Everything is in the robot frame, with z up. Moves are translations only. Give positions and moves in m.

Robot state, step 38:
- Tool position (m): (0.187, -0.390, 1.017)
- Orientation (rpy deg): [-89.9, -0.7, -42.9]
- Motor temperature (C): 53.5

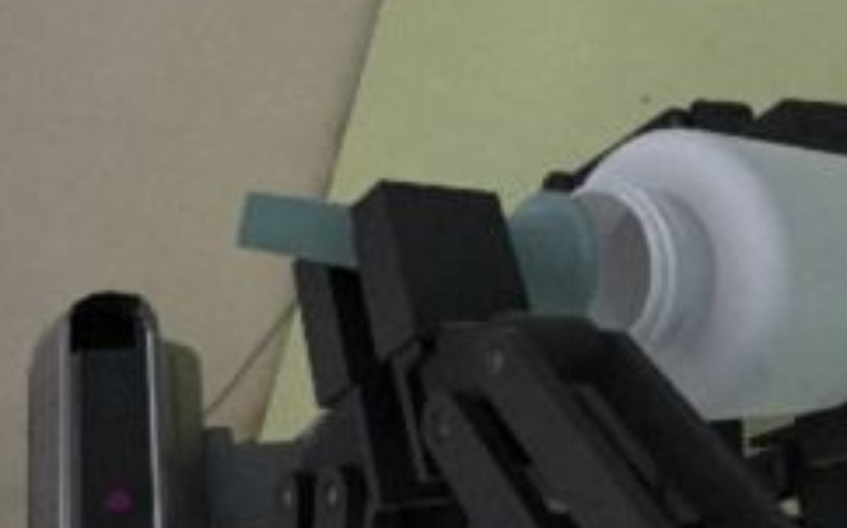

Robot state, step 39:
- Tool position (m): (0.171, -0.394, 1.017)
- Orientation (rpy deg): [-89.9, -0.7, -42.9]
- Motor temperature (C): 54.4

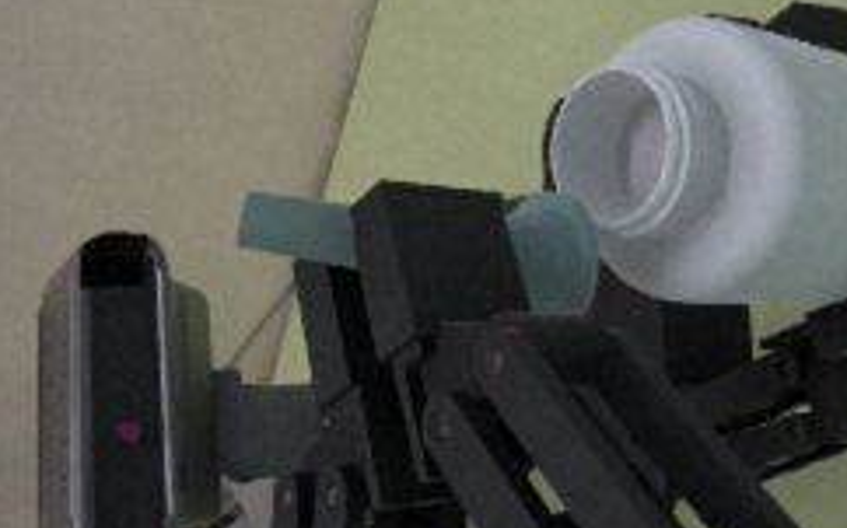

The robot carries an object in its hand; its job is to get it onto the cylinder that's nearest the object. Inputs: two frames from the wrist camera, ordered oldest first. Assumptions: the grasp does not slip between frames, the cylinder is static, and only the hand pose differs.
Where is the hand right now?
(0.171, -0.394, 1.017)
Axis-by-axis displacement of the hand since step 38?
(-0.016, -0.004, 0.000)
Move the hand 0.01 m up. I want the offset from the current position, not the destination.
(0.000, 0.000, 0.010)
